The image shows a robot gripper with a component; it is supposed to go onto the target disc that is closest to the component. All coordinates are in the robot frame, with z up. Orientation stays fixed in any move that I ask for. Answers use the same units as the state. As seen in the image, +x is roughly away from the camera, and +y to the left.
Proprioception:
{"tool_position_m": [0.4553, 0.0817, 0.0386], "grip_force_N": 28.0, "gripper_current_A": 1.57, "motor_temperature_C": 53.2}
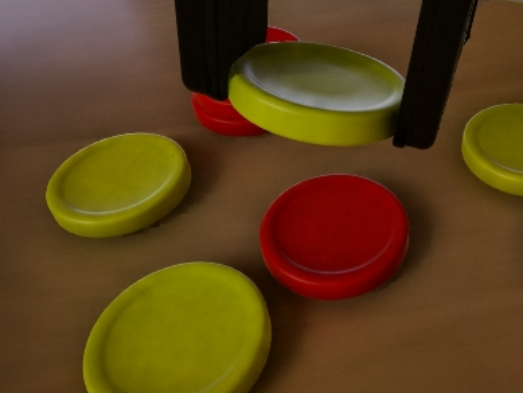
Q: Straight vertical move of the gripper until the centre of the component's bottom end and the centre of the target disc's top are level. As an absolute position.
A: [0.4553, 0.0817, 0.0074]

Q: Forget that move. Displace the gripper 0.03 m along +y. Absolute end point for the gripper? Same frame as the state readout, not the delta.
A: [0.4553, 0.1117, 0.0386]
